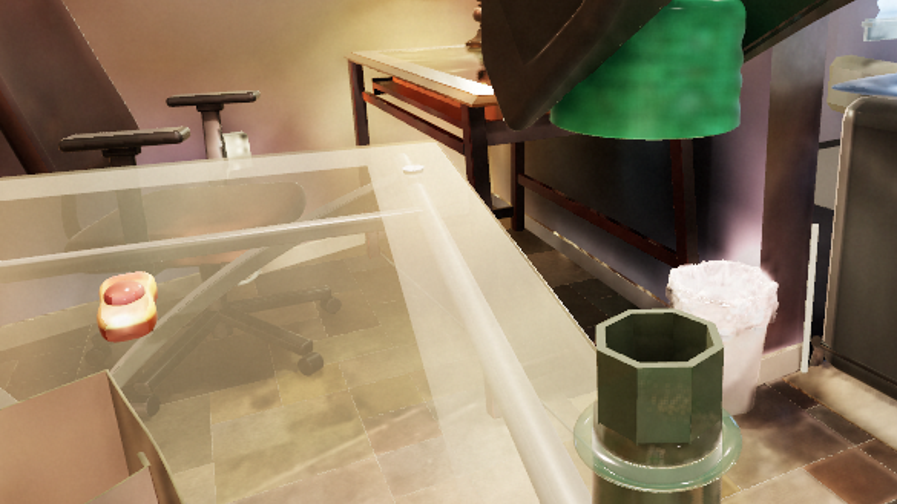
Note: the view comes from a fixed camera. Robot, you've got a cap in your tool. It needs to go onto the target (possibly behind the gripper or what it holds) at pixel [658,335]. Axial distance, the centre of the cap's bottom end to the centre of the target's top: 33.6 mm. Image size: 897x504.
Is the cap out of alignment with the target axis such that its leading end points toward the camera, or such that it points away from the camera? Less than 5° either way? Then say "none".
none

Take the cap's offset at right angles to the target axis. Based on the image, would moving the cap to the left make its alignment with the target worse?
Yes

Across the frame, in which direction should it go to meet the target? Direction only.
right

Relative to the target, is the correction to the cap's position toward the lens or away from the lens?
Away from the lens

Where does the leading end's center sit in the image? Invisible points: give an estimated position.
(643, 121)

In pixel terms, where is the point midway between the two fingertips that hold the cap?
(573, 83)

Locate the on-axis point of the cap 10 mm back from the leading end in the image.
(646, 46)

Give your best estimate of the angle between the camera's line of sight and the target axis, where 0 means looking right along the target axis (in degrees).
62

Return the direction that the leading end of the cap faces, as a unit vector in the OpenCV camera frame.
[-0.01, 0.95, 0.30]

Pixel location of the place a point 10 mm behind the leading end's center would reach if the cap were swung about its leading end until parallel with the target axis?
(644, 46)

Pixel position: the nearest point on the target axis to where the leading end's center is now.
(660, 118)

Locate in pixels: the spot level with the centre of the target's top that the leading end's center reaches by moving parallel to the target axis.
(642, 342)
